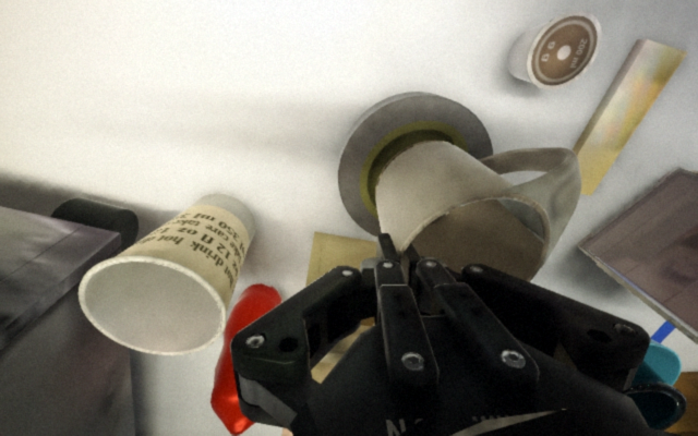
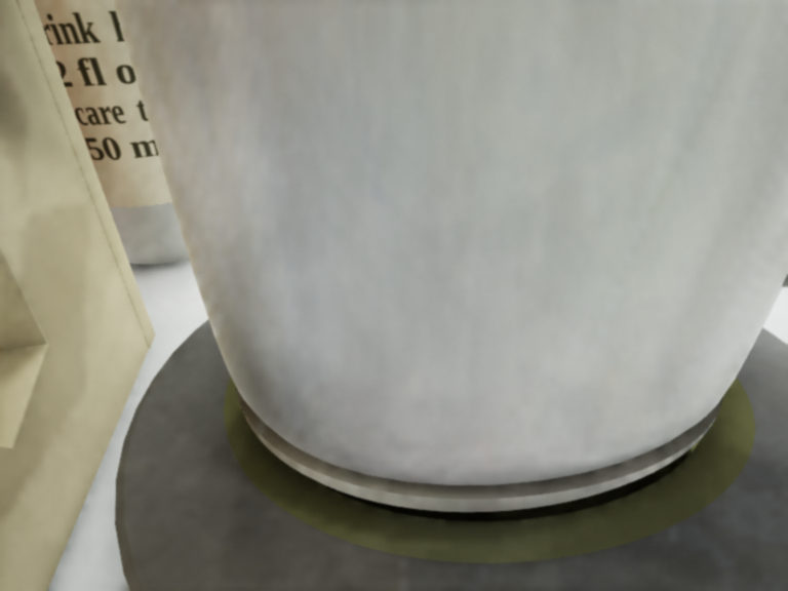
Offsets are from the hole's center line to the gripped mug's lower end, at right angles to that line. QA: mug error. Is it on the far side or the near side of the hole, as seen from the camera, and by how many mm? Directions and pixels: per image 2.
Near side, 6.1 mm
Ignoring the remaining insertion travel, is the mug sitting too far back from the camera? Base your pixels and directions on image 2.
No.
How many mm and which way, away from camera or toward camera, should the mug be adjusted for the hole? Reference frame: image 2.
6.1 mm away from the camera.
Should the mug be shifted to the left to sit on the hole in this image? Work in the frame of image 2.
No
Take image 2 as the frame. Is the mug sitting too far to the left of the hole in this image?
Yes
